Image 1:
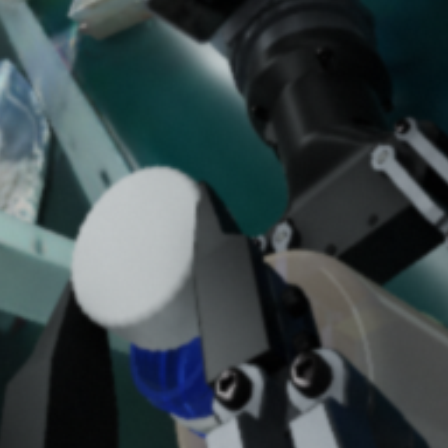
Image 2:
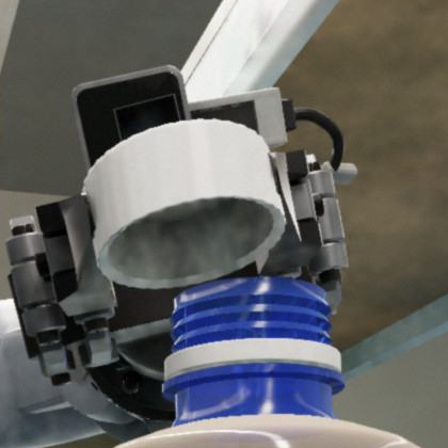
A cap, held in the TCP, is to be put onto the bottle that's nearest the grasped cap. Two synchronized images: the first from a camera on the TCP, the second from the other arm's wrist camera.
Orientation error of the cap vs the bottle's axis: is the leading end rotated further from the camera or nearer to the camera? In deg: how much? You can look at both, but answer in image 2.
Nearer, 5.8 degrees

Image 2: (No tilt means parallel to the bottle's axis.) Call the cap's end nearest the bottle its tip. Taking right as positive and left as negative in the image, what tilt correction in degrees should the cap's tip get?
-10.9°

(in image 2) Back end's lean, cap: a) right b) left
b

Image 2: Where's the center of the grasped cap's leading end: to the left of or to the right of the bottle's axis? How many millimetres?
Left, 11.0 mm

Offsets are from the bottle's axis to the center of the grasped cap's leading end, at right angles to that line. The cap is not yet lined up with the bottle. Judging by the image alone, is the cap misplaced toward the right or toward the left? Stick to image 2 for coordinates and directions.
Toward the left

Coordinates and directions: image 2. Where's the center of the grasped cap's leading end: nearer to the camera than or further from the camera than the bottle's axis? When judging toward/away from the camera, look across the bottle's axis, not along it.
Nearer

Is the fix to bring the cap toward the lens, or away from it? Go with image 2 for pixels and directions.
Away from the lens, 6.6 mm.

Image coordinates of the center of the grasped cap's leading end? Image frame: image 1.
x=173, y=268

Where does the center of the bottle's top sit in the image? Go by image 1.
x=172, y=332

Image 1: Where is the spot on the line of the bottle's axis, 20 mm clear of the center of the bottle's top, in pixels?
x=105, y=300

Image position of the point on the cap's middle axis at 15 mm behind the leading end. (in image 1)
x=133, y=241

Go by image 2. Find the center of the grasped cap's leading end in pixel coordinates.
x=192, y=246

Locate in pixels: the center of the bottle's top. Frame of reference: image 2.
x=250, y=299

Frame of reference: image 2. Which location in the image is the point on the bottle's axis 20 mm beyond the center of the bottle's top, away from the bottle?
x=247, y=196

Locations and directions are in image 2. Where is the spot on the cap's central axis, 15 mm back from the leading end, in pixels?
x=175, y=172

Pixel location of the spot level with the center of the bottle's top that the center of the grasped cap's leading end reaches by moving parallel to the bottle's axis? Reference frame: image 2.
x=193, y=291

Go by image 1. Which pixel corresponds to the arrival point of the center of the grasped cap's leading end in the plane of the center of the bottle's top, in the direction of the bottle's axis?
x=200, y=282

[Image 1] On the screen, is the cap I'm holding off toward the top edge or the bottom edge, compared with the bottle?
top

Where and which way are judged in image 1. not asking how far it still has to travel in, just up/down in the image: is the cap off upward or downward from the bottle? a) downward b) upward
b

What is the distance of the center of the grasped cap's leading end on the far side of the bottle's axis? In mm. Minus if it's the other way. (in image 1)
-2.3
